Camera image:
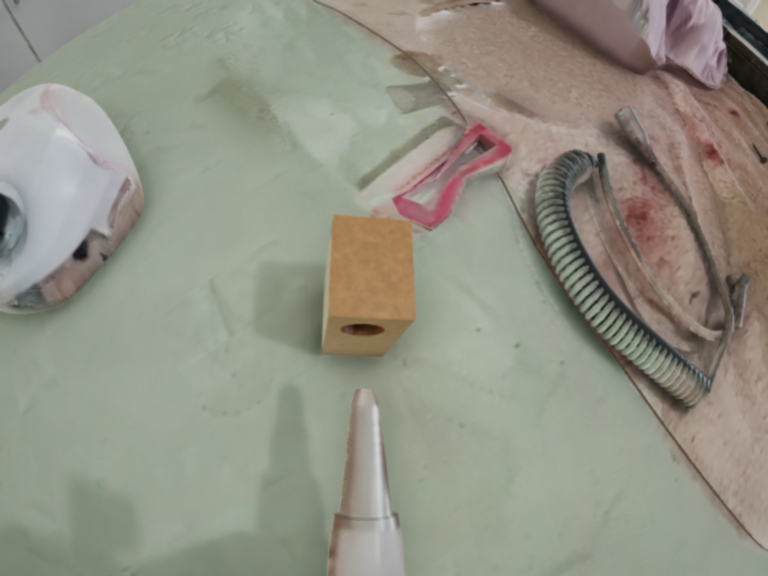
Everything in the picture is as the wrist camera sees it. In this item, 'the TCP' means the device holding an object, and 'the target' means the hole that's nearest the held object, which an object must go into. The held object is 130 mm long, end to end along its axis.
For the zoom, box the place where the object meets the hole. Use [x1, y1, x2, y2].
[200, 300, 450, 550]
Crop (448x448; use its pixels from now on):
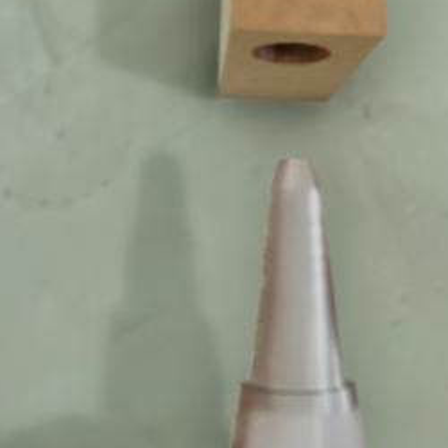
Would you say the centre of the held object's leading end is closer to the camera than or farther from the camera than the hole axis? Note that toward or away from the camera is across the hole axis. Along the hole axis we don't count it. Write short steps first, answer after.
Leading end at (295, 160), hole at (290, 54)
Gap along the axis ≈ 18.2 mm
Pushed straight in, it lands at (295, 49)
Its miss has a component of 4.7 px closer to the camera
Scale that way ≈ 1.7 px/mm
Offset = 4.7 / 1.7 = 2.8 mm
Final answer: closer
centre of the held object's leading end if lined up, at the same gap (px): (290, 162)
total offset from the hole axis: 2.9 mm
